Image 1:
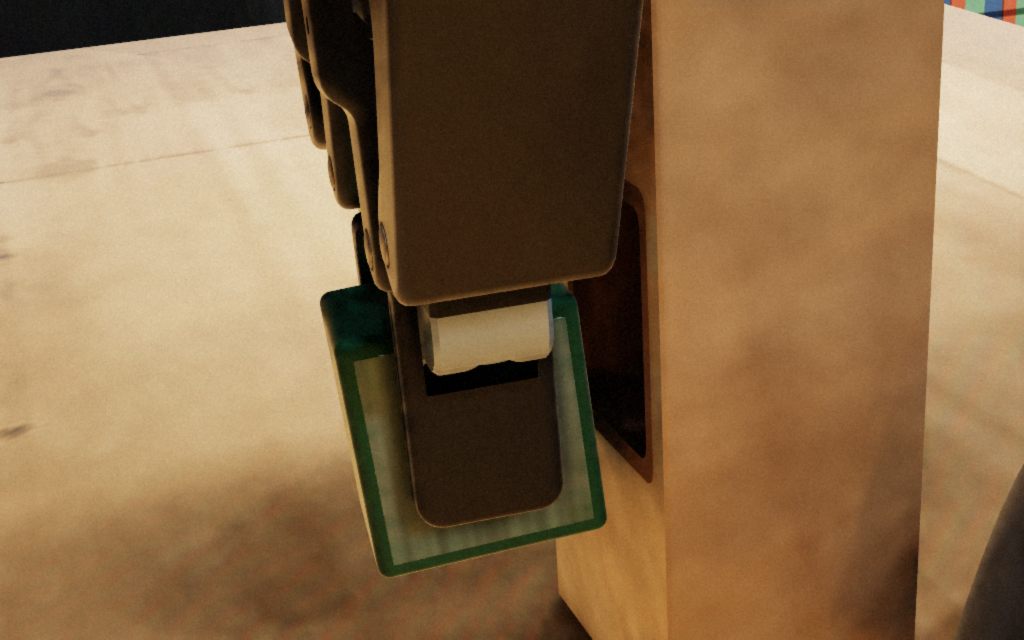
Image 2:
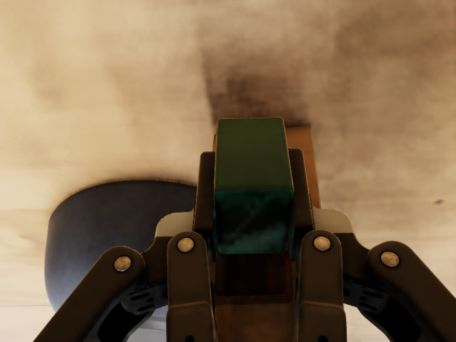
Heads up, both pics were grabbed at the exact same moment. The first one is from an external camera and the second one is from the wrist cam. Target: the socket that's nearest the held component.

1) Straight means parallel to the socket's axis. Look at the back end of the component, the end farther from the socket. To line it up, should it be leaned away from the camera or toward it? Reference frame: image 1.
Toward it
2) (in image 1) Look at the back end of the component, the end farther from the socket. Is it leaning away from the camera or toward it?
Away
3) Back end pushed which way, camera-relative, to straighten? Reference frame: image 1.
Toward the camera.
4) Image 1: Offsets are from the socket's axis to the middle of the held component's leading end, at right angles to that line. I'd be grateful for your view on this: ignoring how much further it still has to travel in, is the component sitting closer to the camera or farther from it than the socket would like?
farther
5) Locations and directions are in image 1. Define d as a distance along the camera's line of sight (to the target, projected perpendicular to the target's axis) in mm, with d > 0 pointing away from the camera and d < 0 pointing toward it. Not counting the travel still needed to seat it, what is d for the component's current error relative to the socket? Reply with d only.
5.9
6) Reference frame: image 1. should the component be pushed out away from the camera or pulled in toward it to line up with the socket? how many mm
pulled in toward the camera, 5.9 mm
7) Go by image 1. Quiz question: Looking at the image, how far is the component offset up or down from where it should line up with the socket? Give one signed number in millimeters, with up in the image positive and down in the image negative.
-10.4 mm
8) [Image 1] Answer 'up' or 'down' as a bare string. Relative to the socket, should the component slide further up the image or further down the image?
up
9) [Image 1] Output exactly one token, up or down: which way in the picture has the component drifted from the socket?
down
